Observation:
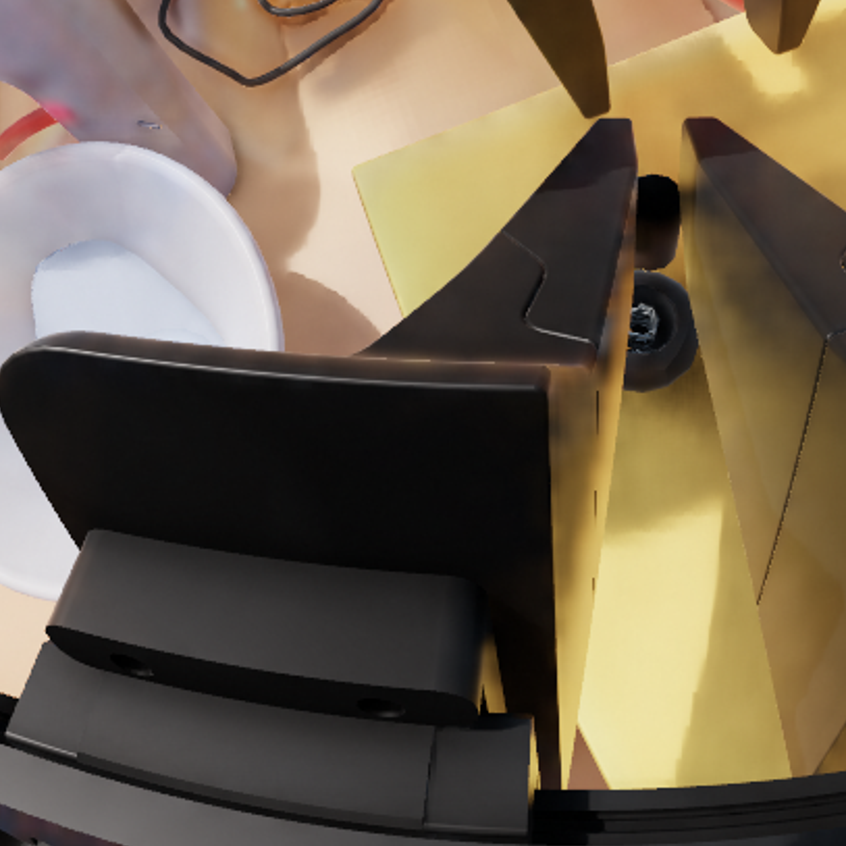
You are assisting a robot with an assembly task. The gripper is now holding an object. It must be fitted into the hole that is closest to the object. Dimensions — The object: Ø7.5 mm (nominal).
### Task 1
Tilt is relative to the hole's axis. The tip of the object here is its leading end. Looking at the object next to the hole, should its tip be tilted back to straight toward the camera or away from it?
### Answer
Its tip should be tilted back away from the camera.
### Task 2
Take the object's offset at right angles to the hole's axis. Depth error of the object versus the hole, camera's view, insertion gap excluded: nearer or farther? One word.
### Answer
farther
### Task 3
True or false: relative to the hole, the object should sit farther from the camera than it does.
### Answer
False
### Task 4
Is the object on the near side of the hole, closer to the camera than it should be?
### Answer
No
